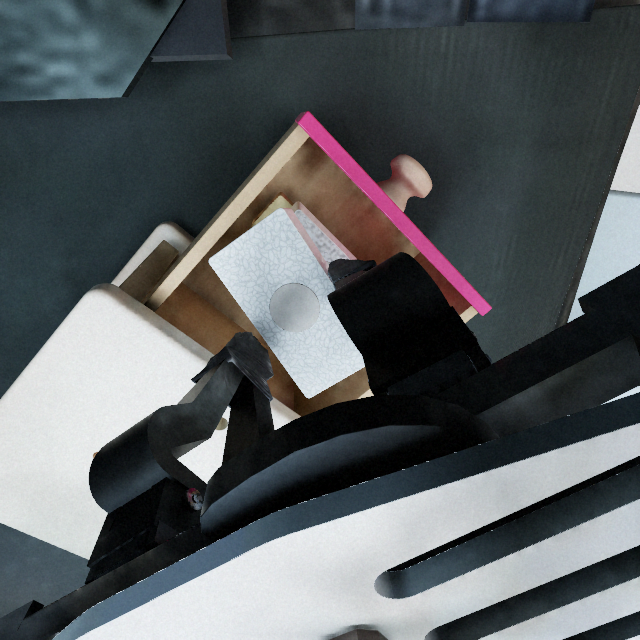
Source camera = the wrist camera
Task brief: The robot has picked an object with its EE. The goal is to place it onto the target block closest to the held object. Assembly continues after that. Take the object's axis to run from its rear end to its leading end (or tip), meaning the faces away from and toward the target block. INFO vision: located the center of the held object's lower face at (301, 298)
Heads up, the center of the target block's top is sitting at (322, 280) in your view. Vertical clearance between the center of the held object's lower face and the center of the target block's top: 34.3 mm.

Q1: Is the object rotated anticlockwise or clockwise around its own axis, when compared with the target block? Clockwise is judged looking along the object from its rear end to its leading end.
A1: clockwise

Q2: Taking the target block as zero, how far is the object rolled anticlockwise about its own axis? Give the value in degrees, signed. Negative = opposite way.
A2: -11

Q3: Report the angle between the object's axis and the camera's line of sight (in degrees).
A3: 14°

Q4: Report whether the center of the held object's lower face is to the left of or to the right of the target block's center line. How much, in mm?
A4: left, 11.1 mm

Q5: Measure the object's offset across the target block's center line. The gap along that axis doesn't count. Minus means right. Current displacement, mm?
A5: 11.1 mm

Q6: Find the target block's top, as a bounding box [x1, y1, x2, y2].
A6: [248, 207, 391, 341]

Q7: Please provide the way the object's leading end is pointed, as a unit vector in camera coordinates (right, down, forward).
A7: [0.08, -0.26, 0.96]

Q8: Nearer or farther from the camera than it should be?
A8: nearer

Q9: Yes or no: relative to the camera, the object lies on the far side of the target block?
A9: No

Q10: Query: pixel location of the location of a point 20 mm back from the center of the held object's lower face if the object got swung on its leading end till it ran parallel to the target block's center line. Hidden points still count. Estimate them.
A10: (302, 318)

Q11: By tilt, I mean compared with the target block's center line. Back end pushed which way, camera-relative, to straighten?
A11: Away from the camera.

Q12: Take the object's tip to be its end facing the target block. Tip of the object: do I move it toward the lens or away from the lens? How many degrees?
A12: Toward the lens, 13°

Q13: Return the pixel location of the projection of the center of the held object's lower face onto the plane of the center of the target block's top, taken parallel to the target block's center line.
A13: (300, 271)
